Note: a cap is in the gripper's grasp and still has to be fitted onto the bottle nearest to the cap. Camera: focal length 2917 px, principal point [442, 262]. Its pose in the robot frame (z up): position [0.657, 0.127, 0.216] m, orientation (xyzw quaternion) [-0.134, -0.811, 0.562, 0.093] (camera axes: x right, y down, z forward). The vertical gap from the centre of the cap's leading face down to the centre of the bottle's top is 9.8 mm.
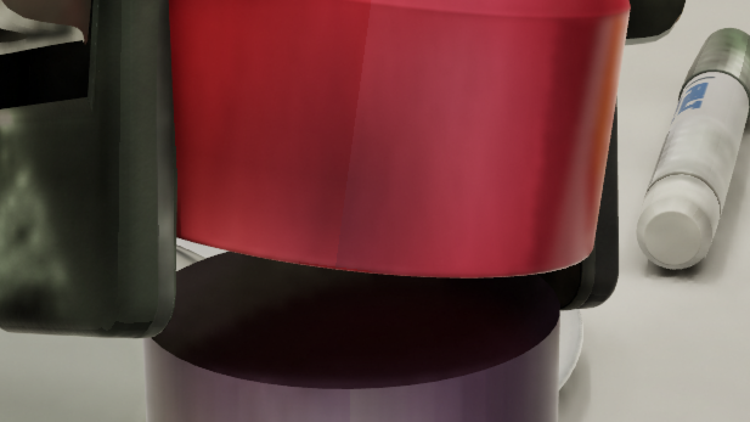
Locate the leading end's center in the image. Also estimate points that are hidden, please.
[339, 214]
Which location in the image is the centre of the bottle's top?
[350, 306]
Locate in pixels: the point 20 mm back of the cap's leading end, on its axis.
[365, 13]
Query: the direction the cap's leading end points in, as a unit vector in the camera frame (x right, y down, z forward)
[-0.13, 0.97, 0.21]
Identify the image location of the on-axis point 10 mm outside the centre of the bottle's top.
[349, 212]
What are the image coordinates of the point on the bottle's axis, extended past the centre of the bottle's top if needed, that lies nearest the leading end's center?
[349, 214]
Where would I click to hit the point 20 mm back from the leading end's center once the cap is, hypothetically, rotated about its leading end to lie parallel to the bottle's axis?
[336, 17]
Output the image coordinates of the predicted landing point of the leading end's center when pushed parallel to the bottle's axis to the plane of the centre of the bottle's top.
[340, 306]
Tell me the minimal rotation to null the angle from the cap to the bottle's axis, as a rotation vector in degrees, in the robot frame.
[-5, 10, 0]
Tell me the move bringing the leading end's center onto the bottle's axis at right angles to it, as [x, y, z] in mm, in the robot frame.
[-0.9, 0.3, 0.0]
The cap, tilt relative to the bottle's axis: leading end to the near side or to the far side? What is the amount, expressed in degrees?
near side, 8 degrees
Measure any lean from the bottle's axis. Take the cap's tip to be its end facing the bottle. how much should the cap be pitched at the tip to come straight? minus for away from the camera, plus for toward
-8°
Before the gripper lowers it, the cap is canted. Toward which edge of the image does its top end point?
Right
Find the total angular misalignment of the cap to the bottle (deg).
11 degrees
